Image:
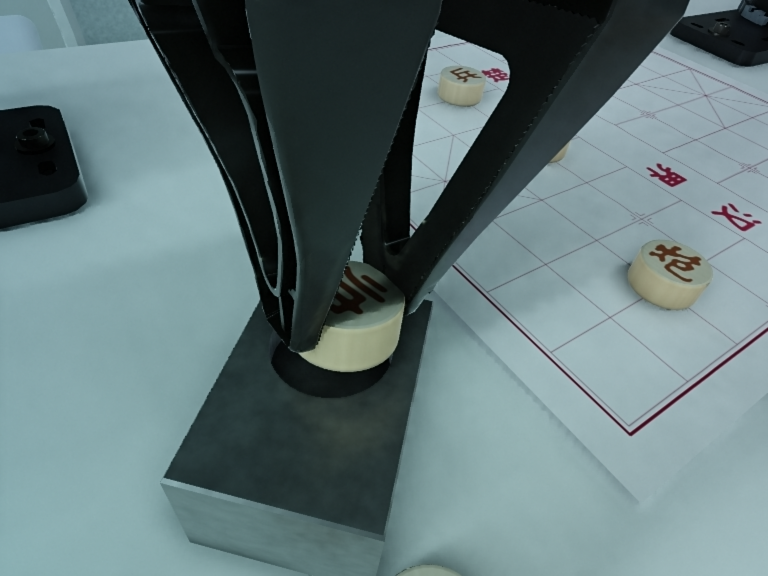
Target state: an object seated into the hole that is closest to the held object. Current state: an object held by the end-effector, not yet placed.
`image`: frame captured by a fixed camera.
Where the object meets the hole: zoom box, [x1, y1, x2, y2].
[230, 250, 500, 520]
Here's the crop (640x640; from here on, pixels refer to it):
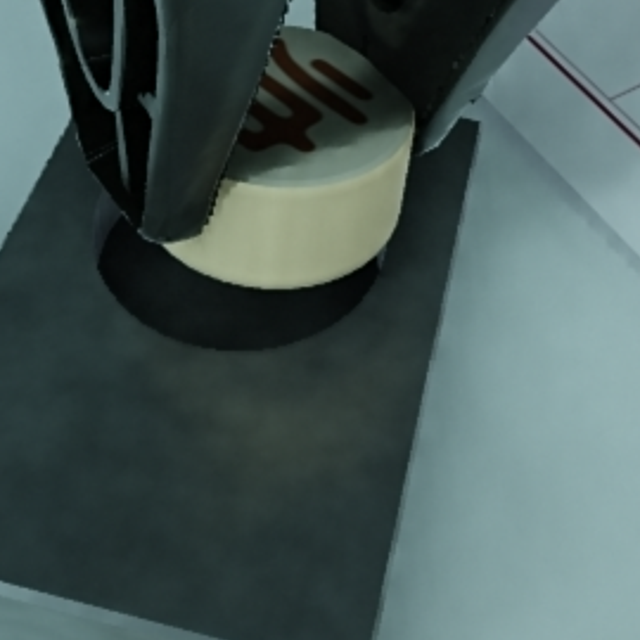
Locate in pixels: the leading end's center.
(270, 200)
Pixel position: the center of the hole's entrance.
(241, 225)
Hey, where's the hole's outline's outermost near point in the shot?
(234, 351)
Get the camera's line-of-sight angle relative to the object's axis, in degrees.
49°
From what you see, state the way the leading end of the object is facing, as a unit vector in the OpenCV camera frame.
[-0.11, 0.80, 0.59]
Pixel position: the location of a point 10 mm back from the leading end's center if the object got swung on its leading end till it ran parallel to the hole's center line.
(274, 130)
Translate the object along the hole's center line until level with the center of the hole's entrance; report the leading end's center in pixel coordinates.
(268, 233)
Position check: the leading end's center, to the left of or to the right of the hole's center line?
Right
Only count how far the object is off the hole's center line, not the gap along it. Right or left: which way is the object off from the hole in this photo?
It's off to the right.
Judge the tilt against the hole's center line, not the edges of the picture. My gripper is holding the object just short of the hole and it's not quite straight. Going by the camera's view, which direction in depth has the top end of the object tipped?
Away from the camera
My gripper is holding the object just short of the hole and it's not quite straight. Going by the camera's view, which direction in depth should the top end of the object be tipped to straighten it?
Toward the camera
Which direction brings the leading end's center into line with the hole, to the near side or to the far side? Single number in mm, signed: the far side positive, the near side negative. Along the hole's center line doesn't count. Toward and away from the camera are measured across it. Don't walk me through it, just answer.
0.9
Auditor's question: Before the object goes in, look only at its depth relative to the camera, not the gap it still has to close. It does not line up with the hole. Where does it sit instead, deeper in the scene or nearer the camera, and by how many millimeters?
Nearer the camera, 0.9 mm
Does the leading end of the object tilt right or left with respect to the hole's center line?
Left
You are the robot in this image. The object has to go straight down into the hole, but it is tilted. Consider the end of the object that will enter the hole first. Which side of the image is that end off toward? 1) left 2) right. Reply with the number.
1
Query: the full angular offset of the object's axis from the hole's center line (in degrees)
9°
